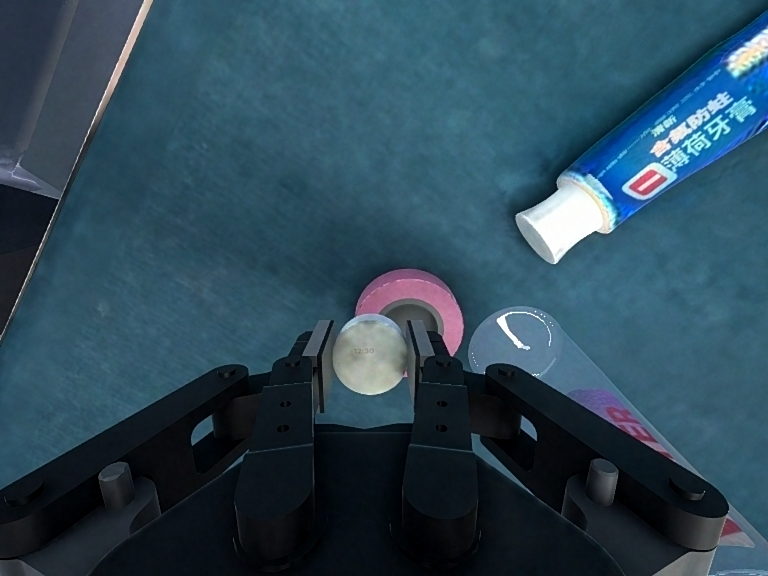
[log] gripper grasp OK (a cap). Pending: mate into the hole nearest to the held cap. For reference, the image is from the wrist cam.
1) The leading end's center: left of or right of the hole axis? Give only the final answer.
left

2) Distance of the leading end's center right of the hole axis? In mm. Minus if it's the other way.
-19.1

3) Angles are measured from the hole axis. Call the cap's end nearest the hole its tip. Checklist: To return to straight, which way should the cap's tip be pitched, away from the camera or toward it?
The tip should be pitched 16° toward the camera.

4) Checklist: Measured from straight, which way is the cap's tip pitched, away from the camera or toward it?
The tip is pitched 16° away from the camera.

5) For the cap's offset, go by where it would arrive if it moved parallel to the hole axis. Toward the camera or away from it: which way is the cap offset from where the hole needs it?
Toward
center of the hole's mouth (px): [408, 331]
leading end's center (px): [371, 347]
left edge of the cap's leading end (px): [336, 349]
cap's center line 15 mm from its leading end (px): [370, 356]
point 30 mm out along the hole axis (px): [412, 360]
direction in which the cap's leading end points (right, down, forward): [-0.01, -0.09, 1.00]
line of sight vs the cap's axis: 15°
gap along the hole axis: 37.5 mm
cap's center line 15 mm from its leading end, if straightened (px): [370, 366]
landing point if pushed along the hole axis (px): [372, 312]
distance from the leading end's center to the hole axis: 22.9 mm
